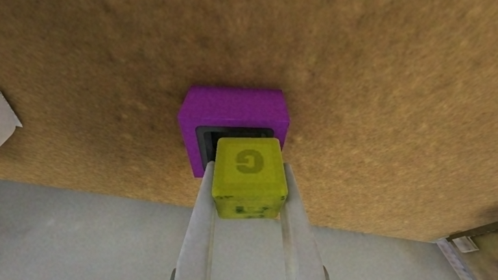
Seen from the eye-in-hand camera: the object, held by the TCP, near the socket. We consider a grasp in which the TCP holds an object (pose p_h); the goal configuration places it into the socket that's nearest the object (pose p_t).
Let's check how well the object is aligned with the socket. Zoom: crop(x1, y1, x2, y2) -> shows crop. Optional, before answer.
crop(150, 90, 310, 250)
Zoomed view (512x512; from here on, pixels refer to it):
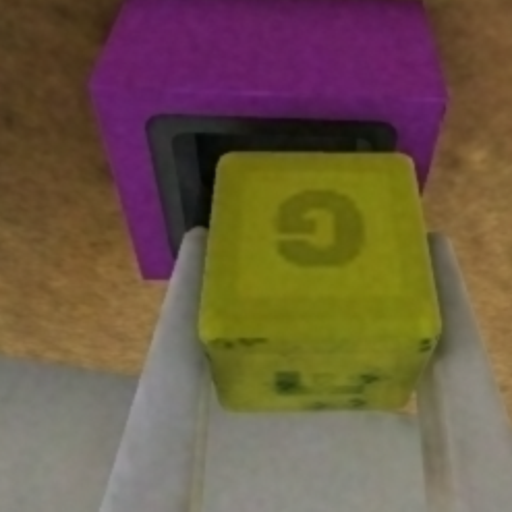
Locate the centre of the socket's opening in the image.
(272, 202)
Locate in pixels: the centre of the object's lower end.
(313, 204)
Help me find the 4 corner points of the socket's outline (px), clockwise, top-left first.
(169, 131), (374, 138), (354, 257), (189, 254)
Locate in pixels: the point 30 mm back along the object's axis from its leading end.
(316, 343)
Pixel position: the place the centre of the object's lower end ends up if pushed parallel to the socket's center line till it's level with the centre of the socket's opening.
(313, 177)
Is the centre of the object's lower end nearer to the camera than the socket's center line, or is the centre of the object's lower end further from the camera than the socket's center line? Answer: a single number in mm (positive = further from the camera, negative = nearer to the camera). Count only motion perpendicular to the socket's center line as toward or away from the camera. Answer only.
-9
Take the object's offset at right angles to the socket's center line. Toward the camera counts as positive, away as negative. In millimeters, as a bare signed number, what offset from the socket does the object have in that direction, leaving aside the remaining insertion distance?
9
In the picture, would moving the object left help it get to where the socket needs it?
Yes
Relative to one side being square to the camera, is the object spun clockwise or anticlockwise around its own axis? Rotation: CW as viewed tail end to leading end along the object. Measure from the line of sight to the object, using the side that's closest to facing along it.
clockwise
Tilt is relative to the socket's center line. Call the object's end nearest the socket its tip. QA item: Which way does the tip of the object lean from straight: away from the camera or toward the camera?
The tip leans 5° toward the camera.
